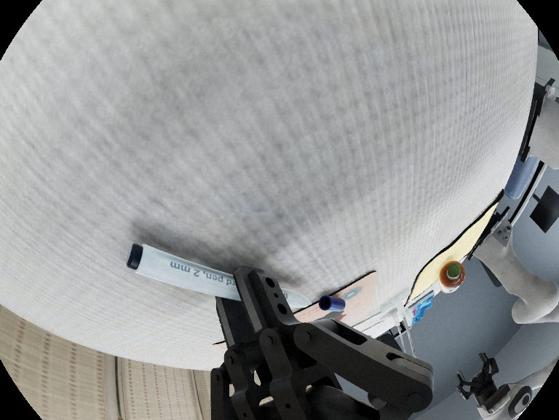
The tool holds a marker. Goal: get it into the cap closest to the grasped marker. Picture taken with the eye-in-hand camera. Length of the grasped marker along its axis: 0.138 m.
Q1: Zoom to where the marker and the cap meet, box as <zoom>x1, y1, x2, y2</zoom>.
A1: <zoom>270, 270, 370, 370</zoom>
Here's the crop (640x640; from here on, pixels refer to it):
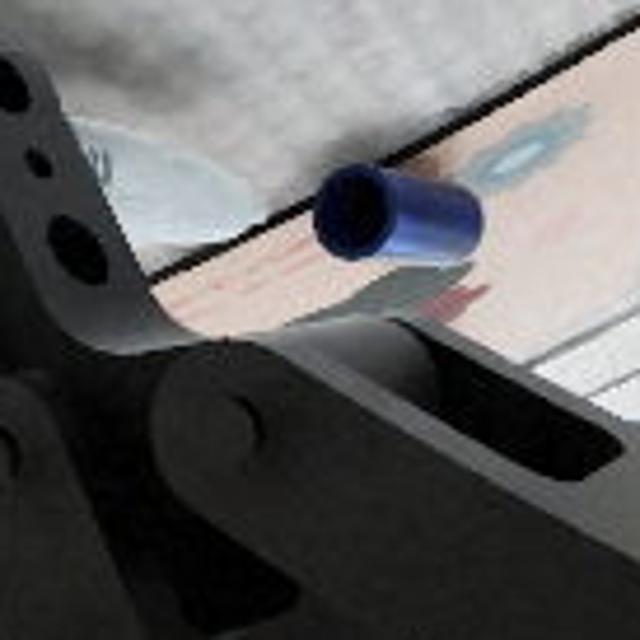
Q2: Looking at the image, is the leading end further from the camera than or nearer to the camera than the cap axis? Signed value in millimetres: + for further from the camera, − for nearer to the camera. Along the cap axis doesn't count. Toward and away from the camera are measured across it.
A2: -5.6
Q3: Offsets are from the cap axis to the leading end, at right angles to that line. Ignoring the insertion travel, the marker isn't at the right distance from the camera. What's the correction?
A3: Move it farther from the camera.
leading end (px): [259, 212]
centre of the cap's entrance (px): [353, 212]
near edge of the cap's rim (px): [387, 216]
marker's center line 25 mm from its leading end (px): [137, 192]
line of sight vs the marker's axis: 34 degrees
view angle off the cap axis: 31 degrees
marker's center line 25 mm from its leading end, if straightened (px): [135, 192]
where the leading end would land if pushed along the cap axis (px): [383, 229]
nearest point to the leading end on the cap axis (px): [227, 191]
